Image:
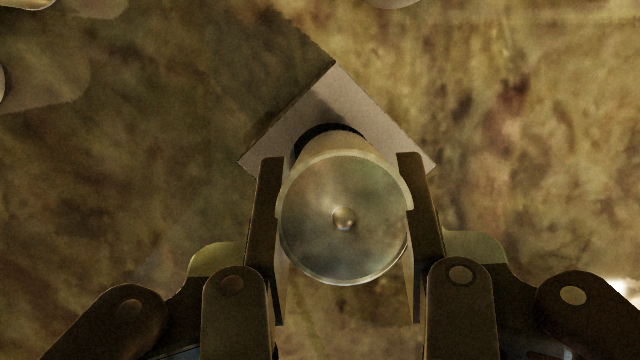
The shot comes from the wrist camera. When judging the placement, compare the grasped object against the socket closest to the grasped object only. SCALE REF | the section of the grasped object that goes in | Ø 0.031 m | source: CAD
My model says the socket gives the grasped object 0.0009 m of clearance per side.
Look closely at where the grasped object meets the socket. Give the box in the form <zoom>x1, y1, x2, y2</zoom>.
<zoom>160, 0, 460, 300</zoom>
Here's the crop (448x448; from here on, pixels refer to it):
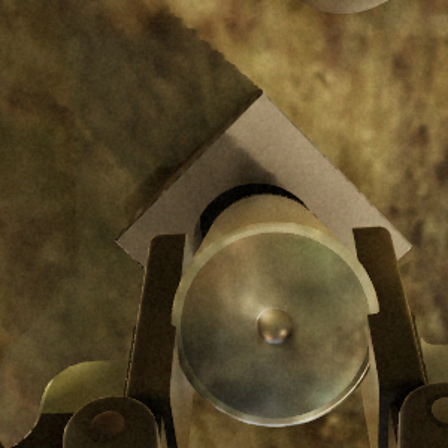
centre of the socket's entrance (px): (256, 247)
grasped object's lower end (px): (266, 257)
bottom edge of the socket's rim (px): (256, 309)
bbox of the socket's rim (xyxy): [192, 183, 321, 309]
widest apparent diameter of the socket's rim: 129 px
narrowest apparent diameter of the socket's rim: 125 px
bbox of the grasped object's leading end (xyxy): [202, 193, 330, 320]
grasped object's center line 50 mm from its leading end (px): (270, 291)
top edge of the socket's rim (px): (257, 183)
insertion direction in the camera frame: [0.00, -0.23, 0.97]
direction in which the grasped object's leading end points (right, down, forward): [0.02, -0.14, 0.99]

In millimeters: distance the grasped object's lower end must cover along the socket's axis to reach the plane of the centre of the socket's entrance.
Hard to tell when looking along the axis: roughly 0 to 19 mm. A look from the side would settle it.
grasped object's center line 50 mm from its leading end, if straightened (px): (274, 317)
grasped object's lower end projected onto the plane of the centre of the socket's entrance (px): (264, 248)
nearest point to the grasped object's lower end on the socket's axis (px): (257, 257)

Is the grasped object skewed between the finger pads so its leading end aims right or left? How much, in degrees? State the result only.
left, 1°

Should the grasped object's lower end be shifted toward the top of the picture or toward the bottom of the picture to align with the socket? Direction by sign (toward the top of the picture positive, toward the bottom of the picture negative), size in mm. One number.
0

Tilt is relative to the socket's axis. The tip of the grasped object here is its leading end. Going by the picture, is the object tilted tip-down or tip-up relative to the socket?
tip-down

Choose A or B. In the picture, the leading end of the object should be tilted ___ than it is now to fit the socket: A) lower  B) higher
B
